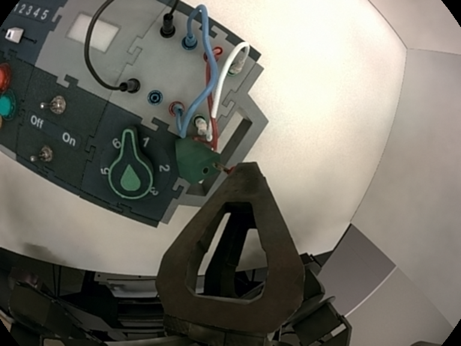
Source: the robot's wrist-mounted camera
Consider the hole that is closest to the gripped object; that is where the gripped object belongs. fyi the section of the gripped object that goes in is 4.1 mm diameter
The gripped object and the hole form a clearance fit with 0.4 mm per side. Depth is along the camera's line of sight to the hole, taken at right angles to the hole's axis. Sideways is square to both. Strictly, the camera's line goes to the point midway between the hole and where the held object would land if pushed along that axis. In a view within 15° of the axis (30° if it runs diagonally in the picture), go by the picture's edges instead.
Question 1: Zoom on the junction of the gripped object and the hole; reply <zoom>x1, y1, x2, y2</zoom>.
<zoom>160, 100, 260, 200</zoom>
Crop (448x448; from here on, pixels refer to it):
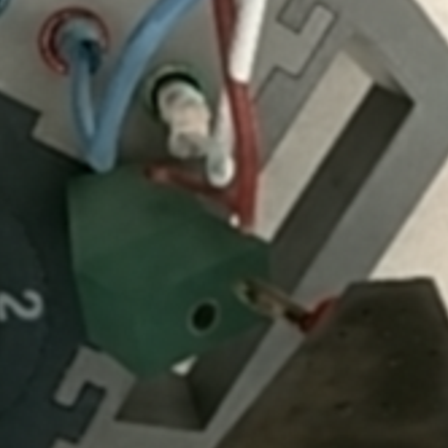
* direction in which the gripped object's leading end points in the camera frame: [-0.70, -0.41, 0.58]
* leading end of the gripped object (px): (237, 283)
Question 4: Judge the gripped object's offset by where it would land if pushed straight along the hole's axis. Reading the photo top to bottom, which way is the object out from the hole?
Toward the top
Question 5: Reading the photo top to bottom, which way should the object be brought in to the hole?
Toward the bottom
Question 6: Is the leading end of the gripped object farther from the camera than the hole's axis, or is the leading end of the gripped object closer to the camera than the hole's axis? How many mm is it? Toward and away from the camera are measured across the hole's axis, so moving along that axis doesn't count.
0 mm
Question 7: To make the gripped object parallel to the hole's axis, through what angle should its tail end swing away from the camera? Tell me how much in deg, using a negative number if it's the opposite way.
-3
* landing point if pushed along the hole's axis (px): (228, 278)
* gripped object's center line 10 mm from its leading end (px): (282, 309)
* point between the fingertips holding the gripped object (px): (397, 362)
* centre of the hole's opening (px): (204, 316)
